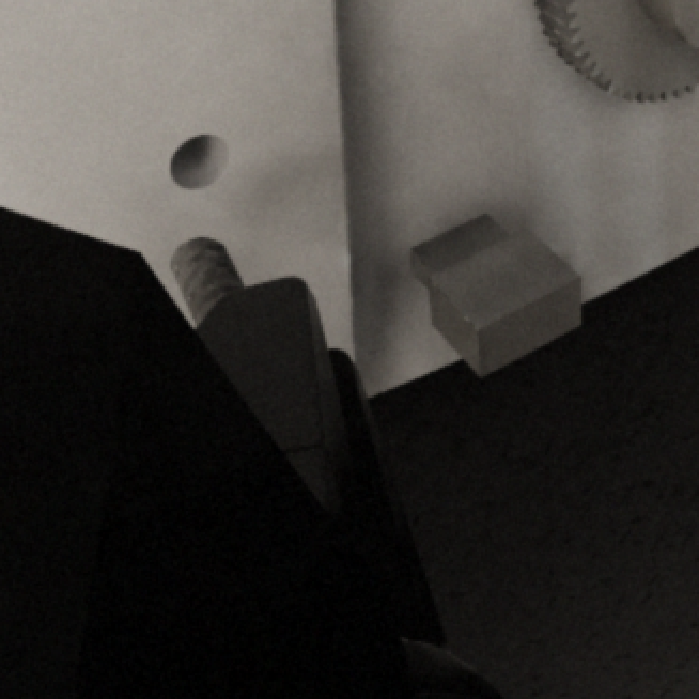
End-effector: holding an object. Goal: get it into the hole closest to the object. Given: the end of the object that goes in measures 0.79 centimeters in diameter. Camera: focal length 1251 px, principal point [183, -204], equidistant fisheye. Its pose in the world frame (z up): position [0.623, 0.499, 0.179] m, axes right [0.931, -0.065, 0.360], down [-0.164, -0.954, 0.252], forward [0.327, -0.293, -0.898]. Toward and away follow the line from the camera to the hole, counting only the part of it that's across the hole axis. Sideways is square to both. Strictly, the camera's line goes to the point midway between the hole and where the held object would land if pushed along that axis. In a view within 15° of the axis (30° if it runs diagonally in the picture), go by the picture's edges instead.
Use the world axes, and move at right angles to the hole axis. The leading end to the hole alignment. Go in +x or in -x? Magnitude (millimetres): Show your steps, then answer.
Move right ≈ 8.1 mm, along [0.91, 0.41, 0.00]
Move away from the camera ≈ -3.7 mm, along [0.41, -0.91, 0.00]
x: 8.1 × 0.91 + -3.7 × 0.41 = 5.9 mm
Final answer: +x, 5.9 mm
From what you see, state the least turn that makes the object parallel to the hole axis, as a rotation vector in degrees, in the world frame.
[-1, 6, 0]
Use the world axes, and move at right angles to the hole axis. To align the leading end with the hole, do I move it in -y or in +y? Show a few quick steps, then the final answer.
Move right ≈ 8.1 mm, along [0.91, 0.41, 0.00]
Move away from the camera ≈ -3.7 mm, along [0.41, -0.91, 0.00]
y: 8.1 × 0.41 + -3.7 × -0.91 = 6.7 mm
Final answer: +y
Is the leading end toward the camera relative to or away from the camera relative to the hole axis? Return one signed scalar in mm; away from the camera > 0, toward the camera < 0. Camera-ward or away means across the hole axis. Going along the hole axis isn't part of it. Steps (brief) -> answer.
Leading end at [198, 258], hole at [200, 162]
Gap along the axis ≈ 12.6 mm
Pushed straight in, it lands at [166, 210]
Its miss has a component of 19.9 px away from the camera
Scale that way ≈ 5.37 px/mm
Offset = 19.9 / 5.37 = 3.7 mm
Final answer: 3.7
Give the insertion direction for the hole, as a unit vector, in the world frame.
[0.00, 0.00, -1.00]
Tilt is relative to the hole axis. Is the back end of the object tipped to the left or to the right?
left
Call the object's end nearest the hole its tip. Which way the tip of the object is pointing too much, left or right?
It points too much to the right.
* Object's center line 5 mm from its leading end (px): [208, 280]
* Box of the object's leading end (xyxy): [170, 235, 226, 280]
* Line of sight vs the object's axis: 42°
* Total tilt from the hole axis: 6°
